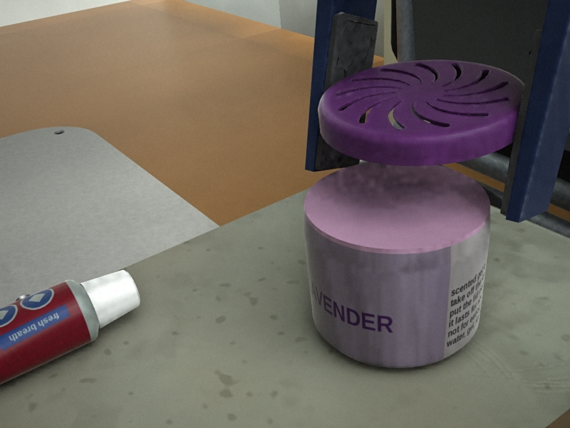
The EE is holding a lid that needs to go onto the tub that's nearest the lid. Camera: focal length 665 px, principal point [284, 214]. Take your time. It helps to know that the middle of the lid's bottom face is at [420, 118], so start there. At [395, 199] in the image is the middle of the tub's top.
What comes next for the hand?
Tilt the lid's upper end 2.5 degrees right and 2.1 degrees farther from the camera, pivoting on its leading end. Move the lid 7.4 mm left and 12.0 mm closer to the camera. Then push it straight on.
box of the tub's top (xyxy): [304, 160, 490, 249]
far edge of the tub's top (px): [397, 160]
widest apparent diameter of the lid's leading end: 209 px
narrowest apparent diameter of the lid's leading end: 84 px
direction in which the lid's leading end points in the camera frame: [0.12, 0.85, 0.52]
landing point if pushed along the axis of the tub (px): [419, 182]
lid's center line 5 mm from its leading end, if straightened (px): [421, 102]
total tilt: 3.2 degrees
